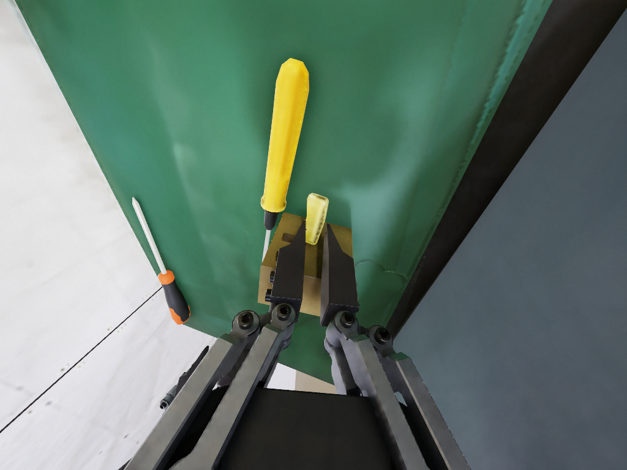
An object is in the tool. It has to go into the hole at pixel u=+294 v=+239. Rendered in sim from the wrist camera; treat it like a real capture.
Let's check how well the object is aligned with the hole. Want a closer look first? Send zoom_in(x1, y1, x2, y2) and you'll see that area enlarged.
zoom_in(250, 160, 350, 260)
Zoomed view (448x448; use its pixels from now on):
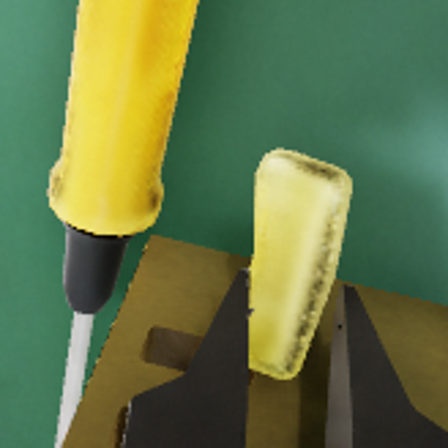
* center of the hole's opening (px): (200, 355)
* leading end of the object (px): (262, 366)
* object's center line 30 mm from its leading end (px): (306, 198)
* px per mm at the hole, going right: 6.6
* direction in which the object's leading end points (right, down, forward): [-0.21, 0.76, 0.61]
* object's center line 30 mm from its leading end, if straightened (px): (306, 198)
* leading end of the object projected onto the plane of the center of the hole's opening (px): (261, 371)
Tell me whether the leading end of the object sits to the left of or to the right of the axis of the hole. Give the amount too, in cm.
right, 0.95 cm
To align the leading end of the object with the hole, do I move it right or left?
left
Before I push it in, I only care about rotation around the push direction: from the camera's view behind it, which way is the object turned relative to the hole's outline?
Clockwise
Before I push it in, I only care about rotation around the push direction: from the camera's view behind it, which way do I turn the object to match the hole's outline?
Counterclockwise
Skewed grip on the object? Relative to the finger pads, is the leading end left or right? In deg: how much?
left, 2.8°
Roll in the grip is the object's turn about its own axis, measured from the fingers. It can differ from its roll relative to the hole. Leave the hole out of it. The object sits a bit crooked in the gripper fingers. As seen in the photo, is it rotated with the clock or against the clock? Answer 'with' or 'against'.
with
